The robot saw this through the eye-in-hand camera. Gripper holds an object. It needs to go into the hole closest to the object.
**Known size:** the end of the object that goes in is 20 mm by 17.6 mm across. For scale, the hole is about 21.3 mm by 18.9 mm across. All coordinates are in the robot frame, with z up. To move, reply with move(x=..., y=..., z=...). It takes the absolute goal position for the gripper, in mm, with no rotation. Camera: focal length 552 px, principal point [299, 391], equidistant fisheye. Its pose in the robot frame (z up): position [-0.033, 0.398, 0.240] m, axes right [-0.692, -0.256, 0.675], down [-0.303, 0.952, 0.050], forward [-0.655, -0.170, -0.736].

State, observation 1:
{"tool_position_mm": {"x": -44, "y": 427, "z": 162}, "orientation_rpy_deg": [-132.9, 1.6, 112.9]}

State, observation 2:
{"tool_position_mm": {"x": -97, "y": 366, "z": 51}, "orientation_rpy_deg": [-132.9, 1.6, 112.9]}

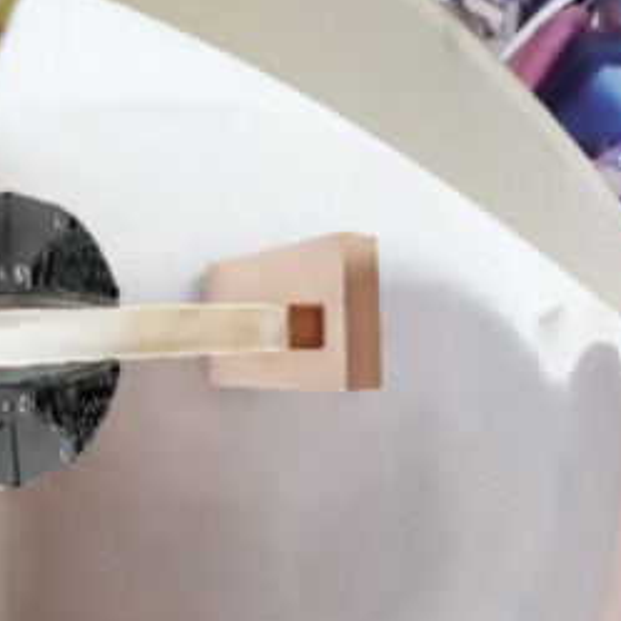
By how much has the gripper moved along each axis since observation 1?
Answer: {"x": -53, "y": -61, "z": -111}
